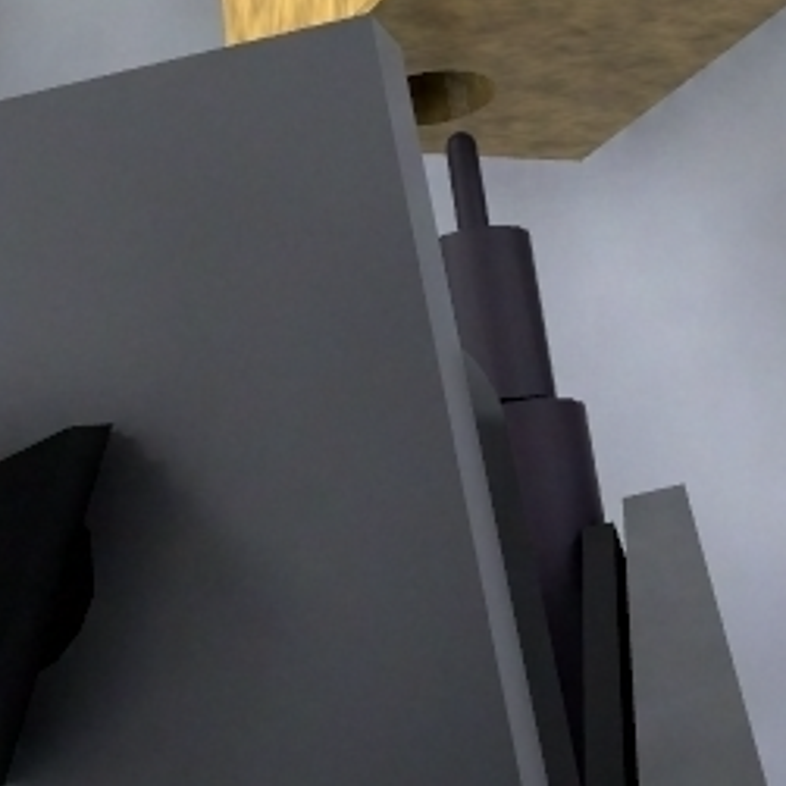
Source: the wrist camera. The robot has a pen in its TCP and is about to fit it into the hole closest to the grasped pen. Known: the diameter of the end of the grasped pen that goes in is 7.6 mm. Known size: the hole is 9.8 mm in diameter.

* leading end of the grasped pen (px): (458, 132)
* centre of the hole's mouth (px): (429, 99)
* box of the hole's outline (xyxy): [361, 70, 496, 126]
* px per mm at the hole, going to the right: 13.9
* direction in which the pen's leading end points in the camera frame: [-0.17, -0.90, 0.40]
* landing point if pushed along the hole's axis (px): (453, 95)
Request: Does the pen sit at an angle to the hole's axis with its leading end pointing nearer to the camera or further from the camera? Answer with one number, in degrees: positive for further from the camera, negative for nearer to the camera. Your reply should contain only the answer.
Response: -2
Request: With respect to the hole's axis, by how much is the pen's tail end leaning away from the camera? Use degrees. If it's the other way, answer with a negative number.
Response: 2
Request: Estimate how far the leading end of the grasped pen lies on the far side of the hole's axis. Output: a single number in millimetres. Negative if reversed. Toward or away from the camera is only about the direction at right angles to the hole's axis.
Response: 0
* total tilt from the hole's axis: 2°
